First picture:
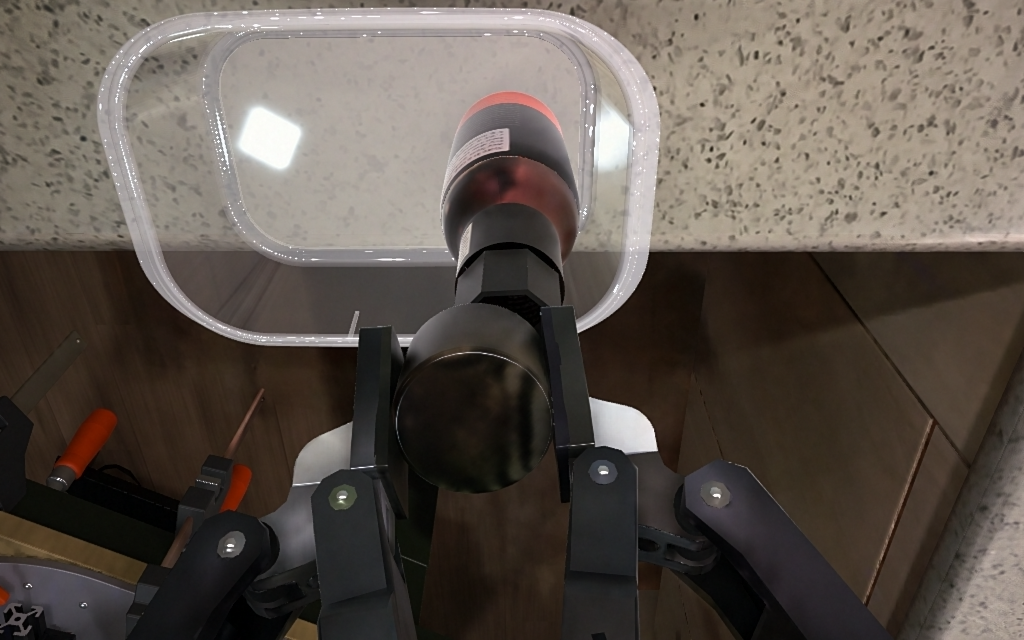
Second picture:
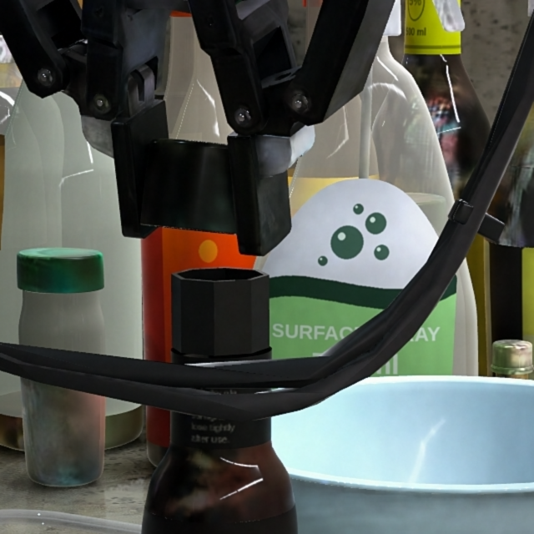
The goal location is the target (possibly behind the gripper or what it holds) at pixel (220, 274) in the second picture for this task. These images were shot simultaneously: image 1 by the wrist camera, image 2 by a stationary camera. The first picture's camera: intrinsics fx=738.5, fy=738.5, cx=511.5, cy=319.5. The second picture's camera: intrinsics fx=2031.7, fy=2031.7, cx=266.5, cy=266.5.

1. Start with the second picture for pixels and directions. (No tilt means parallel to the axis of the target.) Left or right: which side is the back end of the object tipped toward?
Right
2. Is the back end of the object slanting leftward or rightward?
It slants rightward.
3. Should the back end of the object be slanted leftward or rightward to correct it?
It should be slanted leftward.
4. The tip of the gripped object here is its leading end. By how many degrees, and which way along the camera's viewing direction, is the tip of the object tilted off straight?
7° toward the camera
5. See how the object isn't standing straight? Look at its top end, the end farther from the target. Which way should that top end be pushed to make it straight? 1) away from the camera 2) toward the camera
2
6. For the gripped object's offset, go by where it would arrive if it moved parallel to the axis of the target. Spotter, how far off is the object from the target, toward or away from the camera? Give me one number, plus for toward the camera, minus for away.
-2.9 mm
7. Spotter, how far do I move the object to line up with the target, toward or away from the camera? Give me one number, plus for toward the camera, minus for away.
+2.9 mm
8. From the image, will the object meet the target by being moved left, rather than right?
No
